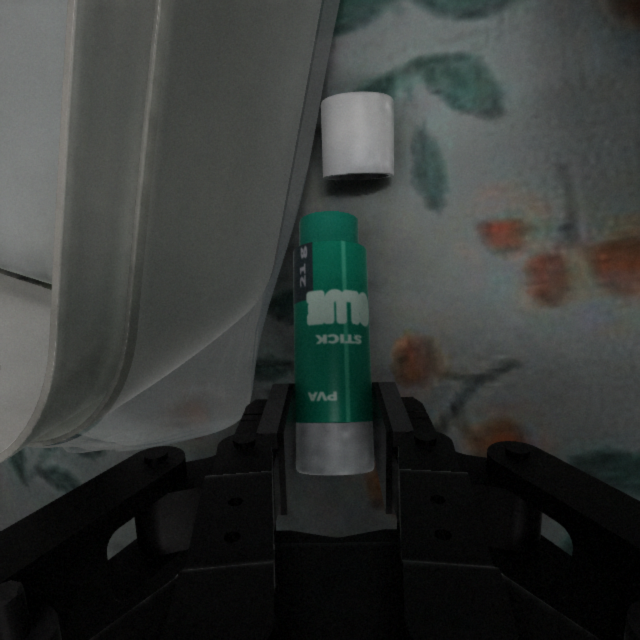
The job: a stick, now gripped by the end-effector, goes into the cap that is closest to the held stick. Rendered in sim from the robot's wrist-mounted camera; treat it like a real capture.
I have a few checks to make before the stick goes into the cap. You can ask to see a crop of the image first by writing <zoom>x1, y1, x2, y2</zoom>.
<zoom>200, 150, 580, 530</zoom>
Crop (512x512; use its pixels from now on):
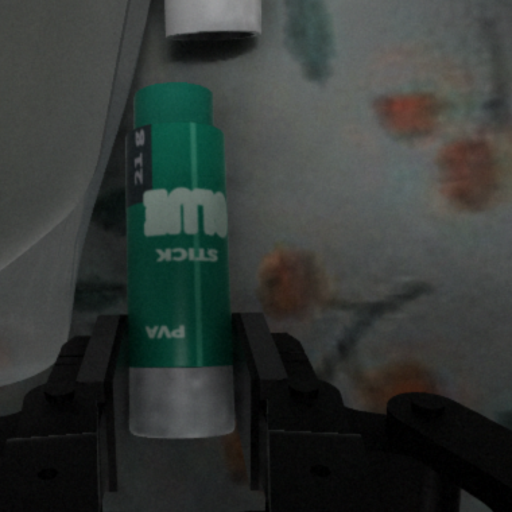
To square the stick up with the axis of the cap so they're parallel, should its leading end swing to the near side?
Yes
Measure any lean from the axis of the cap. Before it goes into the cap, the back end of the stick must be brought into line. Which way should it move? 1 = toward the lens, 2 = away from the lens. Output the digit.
2
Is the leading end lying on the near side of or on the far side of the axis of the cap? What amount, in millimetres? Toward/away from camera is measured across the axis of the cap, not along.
Unclear from this view: probably between 17.0 mm to the near side and 2.0 mm to the near side. A closer look or another angle would help.
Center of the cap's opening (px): (213, 36)
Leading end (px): (173, 96)
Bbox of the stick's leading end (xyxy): [134, 81, 212, 110]
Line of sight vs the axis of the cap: 84.6°
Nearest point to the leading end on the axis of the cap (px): (214, 95)
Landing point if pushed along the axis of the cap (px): (171, 33)
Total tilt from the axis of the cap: 20.0°
